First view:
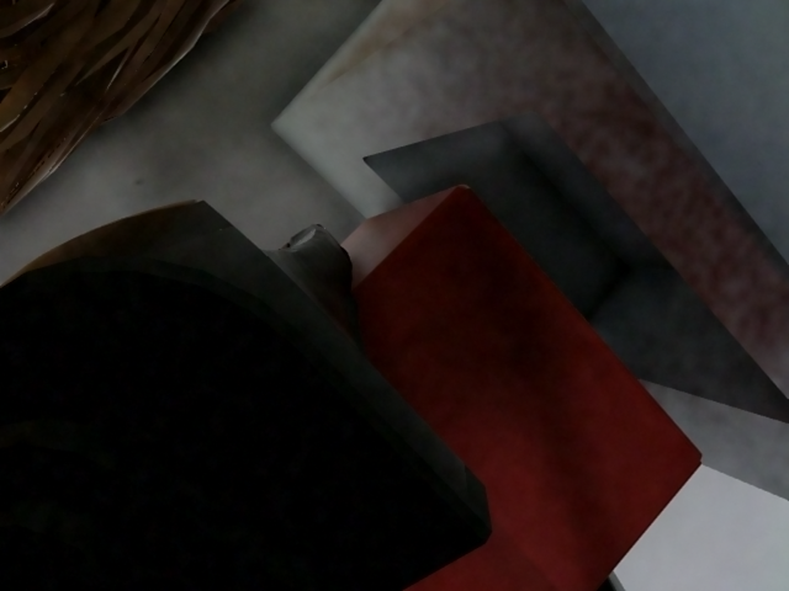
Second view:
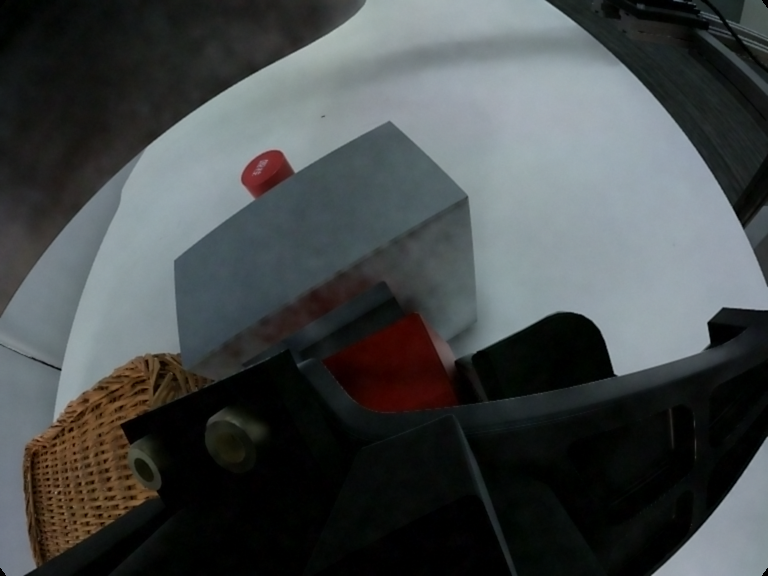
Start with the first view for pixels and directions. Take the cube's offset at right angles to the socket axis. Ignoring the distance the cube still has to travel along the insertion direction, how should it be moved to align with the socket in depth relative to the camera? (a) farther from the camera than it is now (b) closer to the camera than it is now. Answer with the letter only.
b
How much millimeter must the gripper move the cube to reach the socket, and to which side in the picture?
0.8 mm to the right
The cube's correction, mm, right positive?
0.8 mm
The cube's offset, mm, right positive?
-0.8 mm
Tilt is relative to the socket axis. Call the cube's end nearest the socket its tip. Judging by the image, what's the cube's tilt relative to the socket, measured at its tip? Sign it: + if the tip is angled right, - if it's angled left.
5°
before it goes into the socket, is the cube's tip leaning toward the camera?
no
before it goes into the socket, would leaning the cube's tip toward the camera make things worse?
no
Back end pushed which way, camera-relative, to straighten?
Away from the camera.
